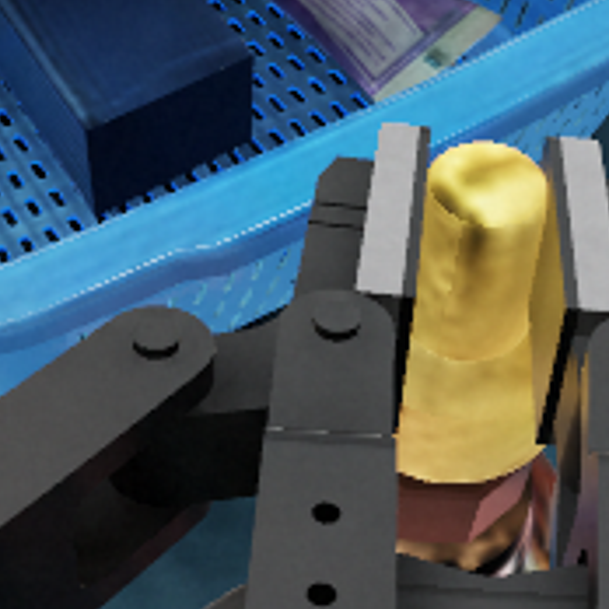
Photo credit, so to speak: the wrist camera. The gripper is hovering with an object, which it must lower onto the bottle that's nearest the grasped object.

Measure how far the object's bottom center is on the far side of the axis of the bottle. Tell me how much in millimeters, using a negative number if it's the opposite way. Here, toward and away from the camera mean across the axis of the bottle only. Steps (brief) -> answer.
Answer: Bottom at (447, 389), bottle at (441, 419)
Gap along the axis ≈ 2.3 mm
Pushed straight on, it lands at (445, 397)
Its miss has a component of 22.8 px away from the camera
Scale that way ≈ 5.55 px/mm
Offset = 22.8 / 5.55 = 4.1 mm
So: 4.1
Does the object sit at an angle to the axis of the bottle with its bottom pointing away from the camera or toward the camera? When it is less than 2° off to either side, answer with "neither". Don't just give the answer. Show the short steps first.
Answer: Bottom at (447, 389)
30 mm back along its center line: (473, 260)
If it were straight, that would be at (475, 270)
The difference has a component of 10.1 px away from the camera
At about 5.84 px/mm, that's 10.1 / 5.84 = 1.7 mm
Its tail end leans asin(1.7 / 30) = 3° that way, so its bottom points toward the camera
So: Toward
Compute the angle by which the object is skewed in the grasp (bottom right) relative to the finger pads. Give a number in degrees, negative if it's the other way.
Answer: -1
